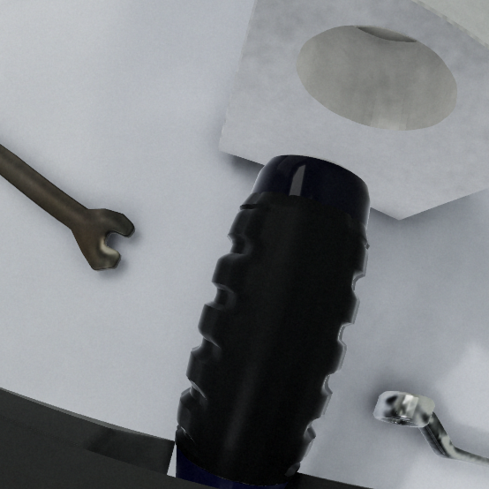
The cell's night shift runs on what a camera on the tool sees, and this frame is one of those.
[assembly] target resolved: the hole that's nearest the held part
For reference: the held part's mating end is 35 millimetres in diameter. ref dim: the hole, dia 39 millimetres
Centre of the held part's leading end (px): (320, 167)
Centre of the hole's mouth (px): (376, 84)
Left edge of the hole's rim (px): (295, 65)
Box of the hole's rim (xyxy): [296, 25, 457, 130]
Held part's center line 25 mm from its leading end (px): (293, 264)
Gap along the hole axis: 0.0220 m
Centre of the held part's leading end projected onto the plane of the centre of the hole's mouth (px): (338, 99)

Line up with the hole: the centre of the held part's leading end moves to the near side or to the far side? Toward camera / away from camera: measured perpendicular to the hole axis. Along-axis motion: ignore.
Near side

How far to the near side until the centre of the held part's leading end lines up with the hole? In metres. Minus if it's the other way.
0.0106

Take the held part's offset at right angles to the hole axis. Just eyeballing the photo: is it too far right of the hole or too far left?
It's too far left.

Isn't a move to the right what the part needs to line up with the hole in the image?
Yes

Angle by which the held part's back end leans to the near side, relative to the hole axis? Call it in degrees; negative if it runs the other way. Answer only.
-5.0

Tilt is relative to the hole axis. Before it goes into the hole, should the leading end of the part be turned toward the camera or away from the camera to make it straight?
away
